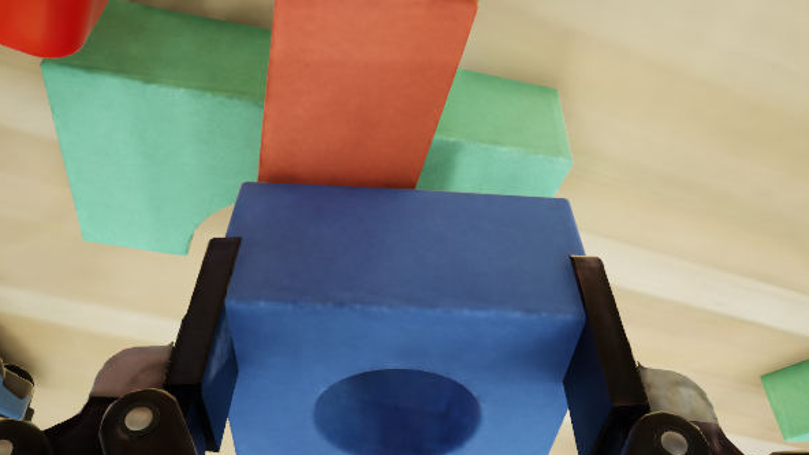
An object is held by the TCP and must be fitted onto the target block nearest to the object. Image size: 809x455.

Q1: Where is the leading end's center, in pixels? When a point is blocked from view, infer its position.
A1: [397, 298]

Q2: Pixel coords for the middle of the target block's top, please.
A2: [319, 278]

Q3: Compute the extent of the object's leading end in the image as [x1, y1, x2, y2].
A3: [240, 178, 571, 386]

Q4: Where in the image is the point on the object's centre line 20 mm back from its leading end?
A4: [397, 359]

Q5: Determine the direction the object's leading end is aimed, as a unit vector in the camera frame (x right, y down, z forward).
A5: [0.00, -0.68, 0.74]

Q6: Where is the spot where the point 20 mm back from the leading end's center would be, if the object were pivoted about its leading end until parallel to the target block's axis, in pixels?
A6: [395, 364]

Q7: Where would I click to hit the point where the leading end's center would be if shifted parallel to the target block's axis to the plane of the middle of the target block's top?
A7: [397, 280]

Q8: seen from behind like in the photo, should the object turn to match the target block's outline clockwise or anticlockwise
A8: clockwise

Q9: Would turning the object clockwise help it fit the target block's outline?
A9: Yes.

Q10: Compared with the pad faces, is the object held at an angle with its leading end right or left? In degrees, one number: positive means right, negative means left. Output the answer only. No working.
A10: -1

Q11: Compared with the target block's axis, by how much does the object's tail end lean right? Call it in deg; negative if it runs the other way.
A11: 0

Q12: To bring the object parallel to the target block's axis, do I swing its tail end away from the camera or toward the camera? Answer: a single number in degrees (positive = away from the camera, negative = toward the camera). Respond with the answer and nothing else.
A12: +7

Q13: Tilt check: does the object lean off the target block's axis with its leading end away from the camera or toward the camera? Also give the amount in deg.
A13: 7° away
